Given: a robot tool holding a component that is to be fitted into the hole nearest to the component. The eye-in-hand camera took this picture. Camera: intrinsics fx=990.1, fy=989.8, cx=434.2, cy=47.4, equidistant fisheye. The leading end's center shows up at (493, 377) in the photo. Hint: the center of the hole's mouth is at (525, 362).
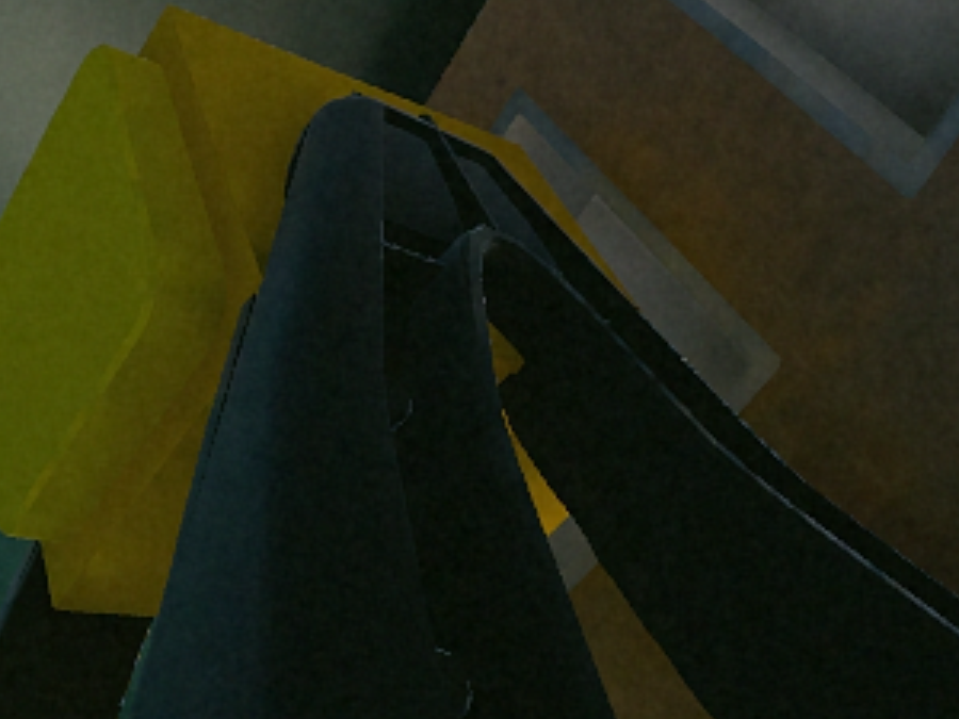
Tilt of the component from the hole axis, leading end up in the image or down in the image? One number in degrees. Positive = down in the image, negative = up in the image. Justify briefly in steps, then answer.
Leading end at (493, 377)
30 mm back along its center line: (205, 323)
If it were straight, that would be at (207, 396)
The difference has a component of 73.0 px up in the image
At about 13.63 px/mm, that's 73.0 / 13.63 = 5.4 mm
Its rear end leans asin(5.4 / 30) = 10° that way, so its leading end points down in the image
Final answer: 10

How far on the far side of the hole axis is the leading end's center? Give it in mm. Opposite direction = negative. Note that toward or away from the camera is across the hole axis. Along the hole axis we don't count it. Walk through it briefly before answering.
Leading end at (493, 377), hole at (525, 362)
Gap along the axis ≈ 10.5 mm
Pushed straight in, it lands at (564, 369)
Its miss has a component of 38.5 px toward the camera
Scale that way ≈ 7.62 px/mm
Offset = 38.5 / 7.62 = 5.1 mm
Final answer: -5.1

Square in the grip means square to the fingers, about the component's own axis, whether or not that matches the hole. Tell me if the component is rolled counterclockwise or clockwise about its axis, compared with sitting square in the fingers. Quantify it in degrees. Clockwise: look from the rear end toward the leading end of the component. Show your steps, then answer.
Across its leading end, its midline runs from (397, 480) to (601, 253)
Square in the fingers, that would run from (390, 462) to (613, 271)
So it's rolled about 8° counterclockwise
Final answer: Counterclockwise, 8°
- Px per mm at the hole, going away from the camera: 7.4
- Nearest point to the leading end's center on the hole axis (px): (453, 368)
